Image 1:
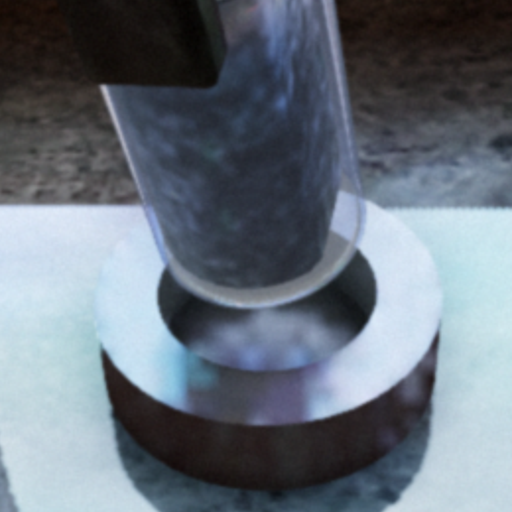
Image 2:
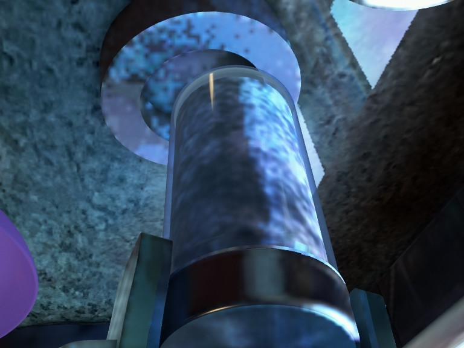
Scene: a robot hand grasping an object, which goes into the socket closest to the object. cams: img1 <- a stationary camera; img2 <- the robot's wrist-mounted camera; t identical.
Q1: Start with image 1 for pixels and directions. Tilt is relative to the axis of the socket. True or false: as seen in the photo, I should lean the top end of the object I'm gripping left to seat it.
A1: False

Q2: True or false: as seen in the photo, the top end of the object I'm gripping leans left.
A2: True

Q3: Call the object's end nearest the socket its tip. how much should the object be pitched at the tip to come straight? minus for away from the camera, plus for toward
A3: +9°

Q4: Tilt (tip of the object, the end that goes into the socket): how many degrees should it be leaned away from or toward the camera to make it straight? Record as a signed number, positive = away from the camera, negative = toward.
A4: -9°

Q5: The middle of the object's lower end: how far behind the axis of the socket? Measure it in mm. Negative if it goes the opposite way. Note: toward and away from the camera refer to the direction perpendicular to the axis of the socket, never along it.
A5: 9.2

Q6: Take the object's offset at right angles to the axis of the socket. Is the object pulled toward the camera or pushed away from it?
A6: pushed
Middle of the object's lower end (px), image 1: (262, 230)
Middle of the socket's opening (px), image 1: (266, 289)
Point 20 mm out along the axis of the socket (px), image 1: (263, 214)
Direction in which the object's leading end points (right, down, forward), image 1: [0.19, 0.60, 0.78]
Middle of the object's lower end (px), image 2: (233, 116)
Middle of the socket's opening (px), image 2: (203, 102)
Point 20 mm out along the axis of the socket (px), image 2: (212, 142)
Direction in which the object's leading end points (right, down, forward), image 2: [-0.05, -0.65, 0.75]
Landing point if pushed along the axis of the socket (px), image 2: (229, 101)
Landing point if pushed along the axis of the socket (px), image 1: (263, 258)

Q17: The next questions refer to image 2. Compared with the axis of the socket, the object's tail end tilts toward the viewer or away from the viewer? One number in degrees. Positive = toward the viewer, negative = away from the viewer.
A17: 10

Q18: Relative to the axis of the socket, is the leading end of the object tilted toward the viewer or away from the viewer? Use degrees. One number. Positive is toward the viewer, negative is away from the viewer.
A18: -10
